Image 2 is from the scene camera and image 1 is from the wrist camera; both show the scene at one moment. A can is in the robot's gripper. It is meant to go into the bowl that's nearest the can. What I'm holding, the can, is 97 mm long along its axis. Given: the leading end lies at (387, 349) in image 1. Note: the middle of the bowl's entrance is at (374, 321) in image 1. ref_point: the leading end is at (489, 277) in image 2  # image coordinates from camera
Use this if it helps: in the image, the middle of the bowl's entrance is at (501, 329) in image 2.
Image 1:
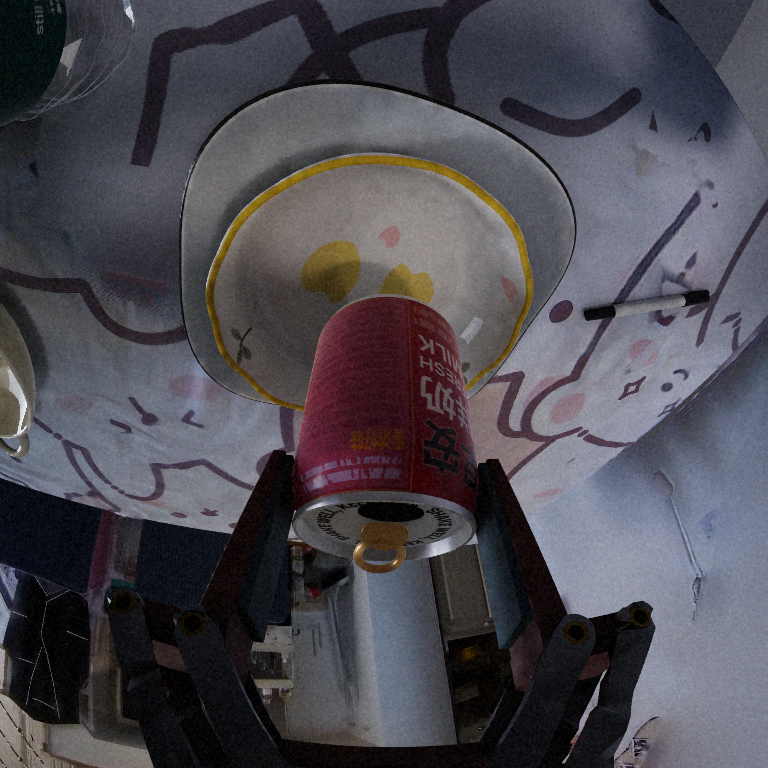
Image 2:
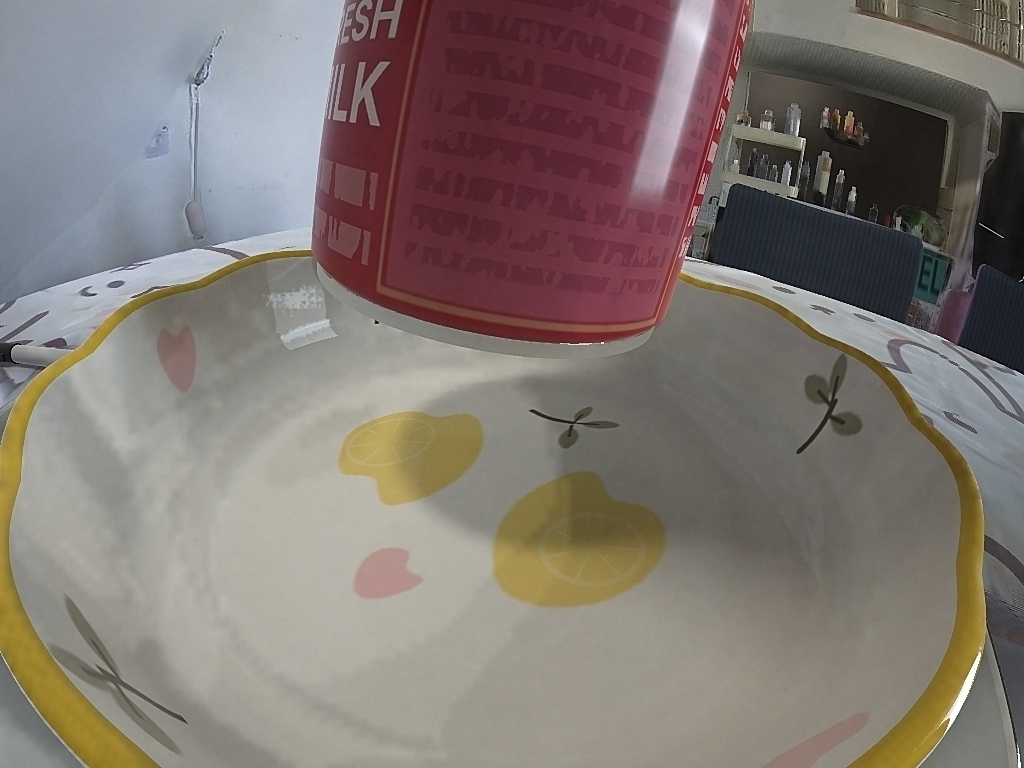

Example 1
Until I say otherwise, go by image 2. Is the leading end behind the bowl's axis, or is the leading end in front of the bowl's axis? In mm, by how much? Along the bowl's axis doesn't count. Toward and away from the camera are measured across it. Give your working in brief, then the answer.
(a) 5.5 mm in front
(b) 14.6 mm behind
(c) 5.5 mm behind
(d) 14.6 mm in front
Image 2: leading end at (489, 277), bowl at (501, 329)
Image 1: leading end at (387, 349), bowl at (374, 321)
Let g be the gap along the axis, d the offset away from image 2's camera, and s the offset to the right in image 2
s ≈ -2.8 mm
In image 2 it looks 9.5 mm out along the axis: 0.94 g + 0.35 d + 0.01 s = 9.5
In image 1 it looks 14.0 mm out along the axis: 0.64 g + 0.77 d + 0.09 s = 14.0
Solving: g = 4.7 mm, d = 14.6 mm
Answer: b
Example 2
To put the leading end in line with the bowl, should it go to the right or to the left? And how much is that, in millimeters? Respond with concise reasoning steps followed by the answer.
Leading end at (489, 277), bowl at (501, 329)
Gap along the axis ≈ 4.7 mm
Pushed straight in, it lands at (487, 301)
Its miss has a component of 16.2 px to the left
Scale that way ≈ 5.8 px/mm
Offset = 16.2 / 5.8 = 2.8 mm
Answer: Right, 2.8 mm
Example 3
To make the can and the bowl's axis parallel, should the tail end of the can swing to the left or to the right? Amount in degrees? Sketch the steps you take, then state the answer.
Leading end at (489, 277)
30 mm back along its center line: (523, 115)
If it were straight, that would be at (502, 112)
The difference has a component of 20.8 px to the right
At about 5.91 px/mm, that's 20.8 / 5.91 = 3.5 mm
Its tail end leans asin(3.5 / 30) = 7° that way, so its leading end points to the left
Answer: Left, 7°
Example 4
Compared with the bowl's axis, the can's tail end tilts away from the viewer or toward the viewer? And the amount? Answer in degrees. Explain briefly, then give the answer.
Leading end at (489, 277)
30 mm back along its center line: (523, 115)
If it were straight, that would be at (502, 112)
The difference has a component of 0.8 px toward the viewer
At about 0.49 px/mm, that's 0.8 / 0.49 = 1.6 mm
Its tail end leans asin(1.6 / 30) = 3° that way, so its leading end points away from the viewer
Answer: Toward, 3°
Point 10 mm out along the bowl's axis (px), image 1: (376, 335)
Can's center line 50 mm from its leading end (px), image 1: (386, 439)
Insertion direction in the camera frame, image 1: [-0.10, -0.75, 0.65]
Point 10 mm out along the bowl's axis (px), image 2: (506, 268)
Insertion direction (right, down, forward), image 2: [-0.09, 0.89, 0.45]
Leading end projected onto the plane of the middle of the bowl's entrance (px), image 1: (386, 342)
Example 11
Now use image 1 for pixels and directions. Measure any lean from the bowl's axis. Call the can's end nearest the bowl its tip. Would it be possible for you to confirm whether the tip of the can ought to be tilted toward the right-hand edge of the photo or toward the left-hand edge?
It ought to be tilted toward the left-hand edge.
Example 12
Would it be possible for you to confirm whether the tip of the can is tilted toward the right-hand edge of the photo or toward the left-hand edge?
It is tilted toward the right-hand edge.
